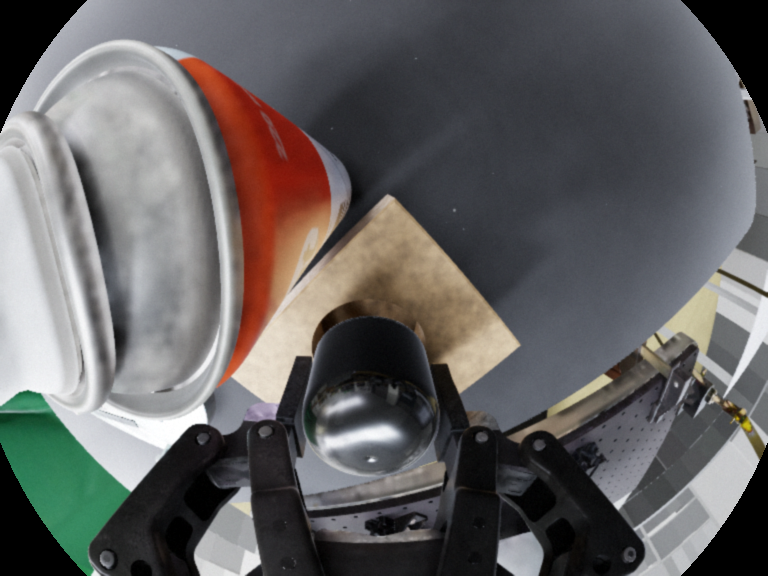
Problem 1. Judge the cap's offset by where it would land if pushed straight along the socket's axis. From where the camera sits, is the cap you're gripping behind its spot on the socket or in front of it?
Behind
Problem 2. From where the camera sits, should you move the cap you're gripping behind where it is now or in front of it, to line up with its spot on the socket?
In front
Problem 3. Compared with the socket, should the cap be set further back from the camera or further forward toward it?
Further forward
